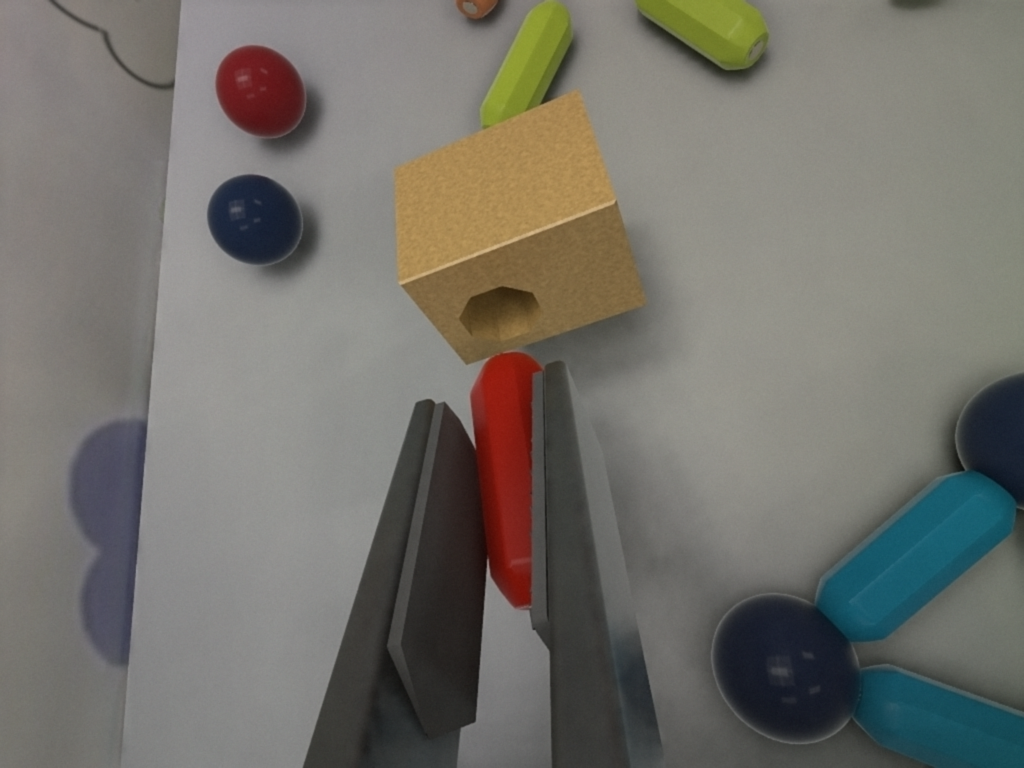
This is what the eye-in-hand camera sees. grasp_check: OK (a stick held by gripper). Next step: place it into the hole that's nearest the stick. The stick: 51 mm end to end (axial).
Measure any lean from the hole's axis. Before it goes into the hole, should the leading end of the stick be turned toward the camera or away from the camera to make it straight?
away
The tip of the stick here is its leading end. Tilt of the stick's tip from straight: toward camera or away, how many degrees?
Toward, 7°
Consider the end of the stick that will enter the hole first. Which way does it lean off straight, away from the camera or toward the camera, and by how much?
Toward the camera, 7°
